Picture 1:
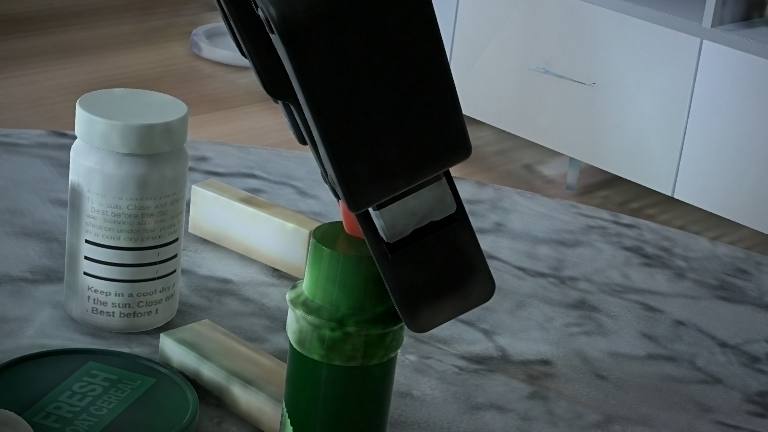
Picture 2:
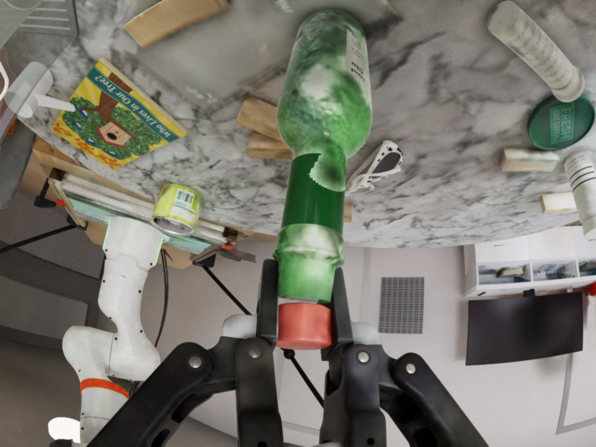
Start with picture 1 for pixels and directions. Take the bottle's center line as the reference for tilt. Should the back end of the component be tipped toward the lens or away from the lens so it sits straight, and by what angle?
Away from the lens, 2°

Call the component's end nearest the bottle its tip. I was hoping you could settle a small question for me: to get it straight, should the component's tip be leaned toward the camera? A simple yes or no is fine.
Yes

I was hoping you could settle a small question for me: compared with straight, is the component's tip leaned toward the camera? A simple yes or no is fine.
No

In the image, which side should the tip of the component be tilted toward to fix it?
Left

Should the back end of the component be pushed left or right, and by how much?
Right, 15°

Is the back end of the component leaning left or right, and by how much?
Left, 15°

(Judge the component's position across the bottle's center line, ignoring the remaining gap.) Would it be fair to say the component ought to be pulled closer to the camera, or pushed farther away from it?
pulled

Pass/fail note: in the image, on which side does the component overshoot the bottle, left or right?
Right

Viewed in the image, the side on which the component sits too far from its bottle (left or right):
Right

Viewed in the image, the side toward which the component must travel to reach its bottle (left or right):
Left
